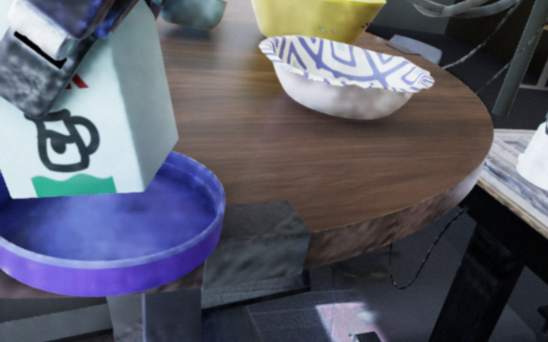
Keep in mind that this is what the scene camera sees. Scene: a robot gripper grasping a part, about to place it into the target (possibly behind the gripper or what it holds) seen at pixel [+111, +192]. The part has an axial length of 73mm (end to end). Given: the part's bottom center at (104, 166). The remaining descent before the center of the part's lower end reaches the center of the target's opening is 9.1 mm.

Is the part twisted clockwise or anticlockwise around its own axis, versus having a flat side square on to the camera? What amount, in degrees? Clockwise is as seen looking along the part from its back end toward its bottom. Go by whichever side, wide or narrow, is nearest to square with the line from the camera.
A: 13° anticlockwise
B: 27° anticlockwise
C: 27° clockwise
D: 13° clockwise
C

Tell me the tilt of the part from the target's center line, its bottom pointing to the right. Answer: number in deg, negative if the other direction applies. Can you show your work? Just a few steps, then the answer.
Bottom at (104, 166)
30 mm back along its center line: (84, 96)
If it were straight, that would be at (103, 97)
The difference has a component of 19.8 px to the left
At about 2.84 px/mm, that's 19.8 / 2.84 = 7.0 mm
Its back end leans asin(7.0 / 30) = 13° that way, so its bottom points to the right
=> 13

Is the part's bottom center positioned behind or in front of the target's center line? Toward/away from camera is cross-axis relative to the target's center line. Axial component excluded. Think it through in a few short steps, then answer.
Bottom at (104, 166), target at (111, 192)
Gap along the axis ≈ 9.1 mm
Pushed straight in, it lands at (104, 185)
Its miss has a component of 6.9 px away from the viewer
Scale that way ≈ 1.23 px/mm
Offset = 6.9 / 1.23 = 5.6 mm
=> Behind

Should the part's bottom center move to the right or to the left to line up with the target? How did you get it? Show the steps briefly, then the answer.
Bottom at (104, 166), target at (111, 192)
Gap along the axis ≈ 9.1 mm
Pushed straight in, it lands at (104, 185)
Its miss has a component of 7.3 px to the left
Scale that way ≈ 2.58 px/mm
Offset = 7.3 / 2.58 = 2.8 mm
=> Right

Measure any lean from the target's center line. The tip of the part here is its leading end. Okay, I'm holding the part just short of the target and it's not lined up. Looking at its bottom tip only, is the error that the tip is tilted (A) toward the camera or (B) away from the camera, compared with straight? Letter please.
A

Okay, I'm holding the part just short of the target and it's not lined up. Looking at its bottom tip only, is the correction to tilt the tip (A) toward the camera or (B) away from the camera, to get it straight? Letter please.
B

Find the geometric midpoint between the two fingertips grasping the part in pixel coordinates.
(49, 81)

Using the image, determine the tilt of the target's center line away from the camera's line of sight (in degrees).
59°

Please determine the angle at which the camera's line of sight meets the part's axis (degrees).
68°

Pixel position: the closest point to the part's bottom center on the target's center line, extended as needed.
(111, 173)
